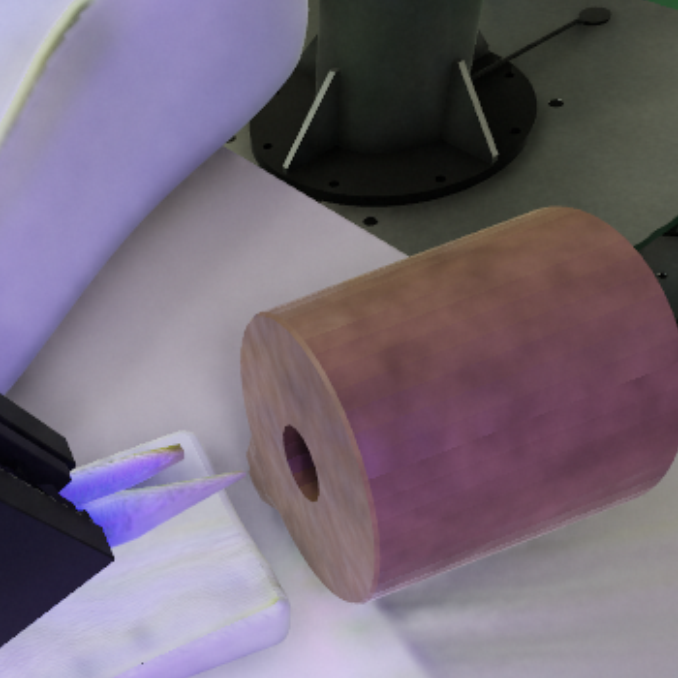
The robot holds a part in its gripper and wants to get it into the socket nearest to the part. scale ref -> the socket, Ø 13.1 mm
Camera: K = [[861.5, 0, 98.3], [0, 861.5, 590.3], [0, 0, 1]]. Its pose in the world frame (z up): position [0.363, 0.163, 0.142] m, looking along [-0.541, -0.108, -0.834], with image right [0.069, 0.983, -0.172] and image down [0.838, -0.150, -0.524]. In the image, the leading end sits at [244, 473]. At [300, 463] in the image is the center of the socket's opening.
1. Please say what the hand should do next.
Move the part 1.8 mm toward the bottom of the picture. Then push it straight in.

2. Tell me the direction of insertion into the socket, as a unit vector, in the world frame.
[-0.25, 0.97, 0.00]

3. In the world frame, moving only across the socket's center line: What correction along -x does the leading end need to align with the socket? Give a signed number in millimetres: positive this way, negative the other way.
-0.9

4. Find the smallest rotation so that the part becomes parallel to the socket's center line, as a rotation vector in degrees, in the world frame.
[0, 0, 1]

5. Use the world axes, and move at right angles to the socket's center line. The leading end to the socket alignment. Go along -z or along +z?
-z

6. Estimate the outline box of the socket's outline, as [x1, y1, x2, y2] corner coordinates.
[283, 425, 319, 501]

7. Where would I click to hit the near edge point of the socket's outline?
[312, 459]

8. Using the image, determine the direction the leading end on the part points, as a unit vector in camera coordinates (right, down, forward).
[0.94, -0.34, 0.02]

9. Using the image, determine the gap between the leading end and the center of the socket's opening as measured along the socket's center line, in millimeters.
9.3 mm

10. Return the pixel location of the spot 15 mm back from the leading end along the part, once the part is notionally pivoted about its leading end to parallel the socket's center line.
[158, 506]

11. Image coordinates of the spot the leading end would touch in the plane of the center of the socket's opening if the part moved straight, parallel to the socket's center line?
[298, 453]

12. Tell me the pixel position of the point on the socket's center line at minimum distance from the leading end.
[247, 484]
